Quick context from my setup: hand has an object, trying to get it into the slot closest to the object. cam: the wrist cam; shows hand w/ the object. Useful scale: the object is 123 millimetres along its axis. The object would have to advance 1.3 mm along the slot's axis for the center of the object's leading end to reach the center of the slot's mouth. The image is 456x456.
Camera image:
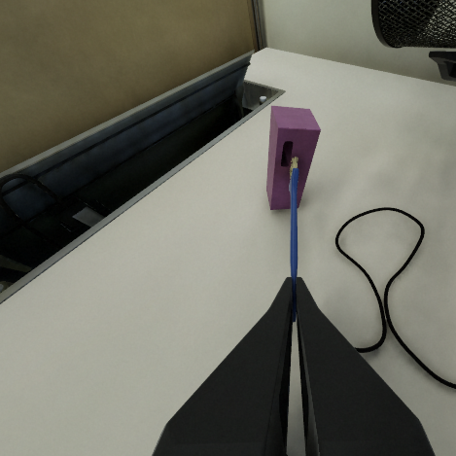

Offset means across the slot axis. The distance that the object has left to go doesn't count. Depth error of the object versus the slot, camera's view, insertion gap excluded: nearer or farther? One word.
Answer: farther
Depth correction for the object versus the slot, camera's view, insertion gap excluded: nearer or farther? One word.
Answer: nearer
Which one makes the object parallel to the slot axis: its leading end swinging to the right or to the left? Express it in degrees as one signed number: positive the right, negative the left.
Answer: -12.0
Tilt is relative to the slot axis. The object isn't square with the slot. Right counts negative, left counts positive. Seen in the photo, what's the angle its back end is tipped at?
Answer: 12.0°
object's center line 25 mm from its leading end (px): (293, 185)
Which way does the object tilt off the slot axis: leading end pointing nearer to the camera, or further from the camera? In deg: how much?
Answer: 3.6 degrees further
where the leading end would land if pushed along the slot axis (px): (293, 163)
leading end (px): (293, 164)
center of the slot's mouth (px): (286, 154)
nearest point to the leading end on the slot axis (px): (287, 155)
